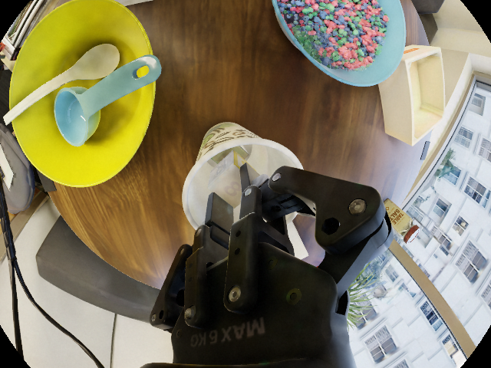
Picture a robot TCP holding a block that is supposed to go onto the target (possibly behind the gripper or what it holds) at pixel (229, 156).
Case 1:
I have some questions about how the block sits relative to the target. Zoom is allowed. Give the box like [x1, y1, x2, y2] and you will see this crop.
[180, 120, 280, 220]
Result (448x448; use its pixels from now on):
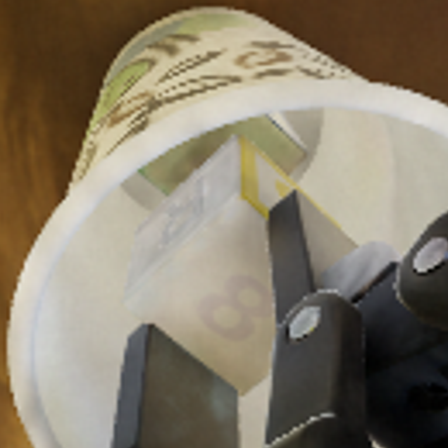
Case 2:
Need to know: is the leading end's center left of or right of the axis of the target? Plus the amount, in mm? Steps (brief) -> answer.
Leading end at (238, 226), target at (222, 162)
Gap along the axis ≈ 32.9 mm
Pushed straight on, it lands at (216, 163)
Its miss has a component of 6.7 px left
Scale that way ≈ 4.35 px/mm
Offset = 6.7 / 4.35 = 1.5 mm
So: 1.5 mm left
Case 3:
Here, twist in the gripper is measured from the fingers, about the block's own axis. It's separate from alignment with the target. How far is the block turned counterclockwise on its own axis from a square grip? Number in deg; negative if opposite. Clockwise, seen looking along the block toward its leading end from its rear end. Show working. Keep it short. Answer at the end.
Across its leading end, its midline runs from (187, 272) to (293, 178)
Square in the fingers, that would run from (187, 272) to (293, 179)
So it's rolled about 0°
So: 0
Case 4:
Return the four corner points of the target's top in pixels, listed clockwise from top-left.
(221, 74), (312, 156), (224, 244), (130, 169)
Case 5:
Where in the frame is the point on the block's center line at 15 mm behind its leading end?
(239, 265)
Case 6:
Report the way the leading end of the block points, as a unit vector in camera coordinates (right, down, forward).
[-0.06, -0.52, 0.85]
